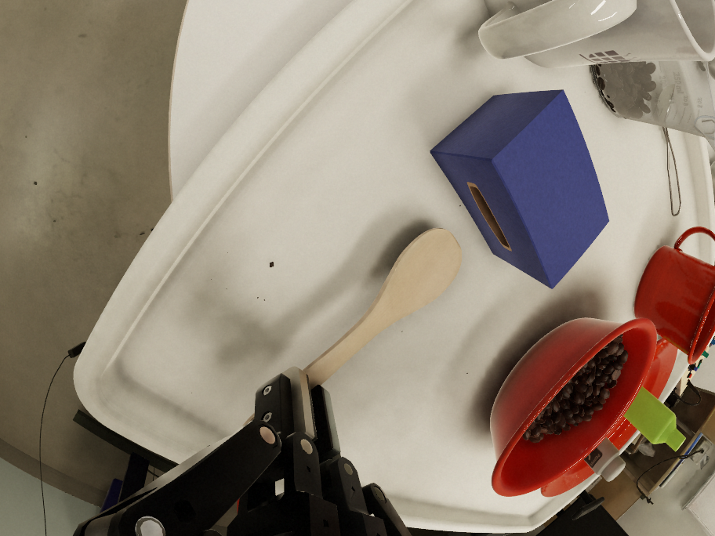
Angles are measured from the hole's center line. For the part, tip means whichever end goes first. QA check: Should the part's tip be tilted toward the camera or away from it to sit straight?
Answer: The tip should be tilted 6° toward the camera.
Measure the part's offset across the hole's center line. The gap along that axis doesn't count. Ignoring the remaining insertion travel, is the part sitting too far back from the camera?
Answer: Yes.
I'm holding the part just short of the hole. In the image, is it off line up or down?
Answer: up
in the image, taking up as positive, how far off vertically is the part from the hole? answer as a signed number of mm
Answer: +3.4 mm
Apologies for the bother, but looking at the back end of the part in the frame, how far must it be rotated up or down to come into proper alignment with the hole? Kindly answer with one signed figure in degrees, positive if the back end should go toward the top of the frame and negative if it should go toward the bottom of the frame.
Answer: +4°
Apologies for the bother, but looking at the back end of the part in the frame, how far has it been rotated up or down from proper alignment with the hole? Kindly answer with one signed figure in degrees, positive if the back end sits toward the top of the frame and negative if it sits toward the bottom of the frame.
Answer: -4°
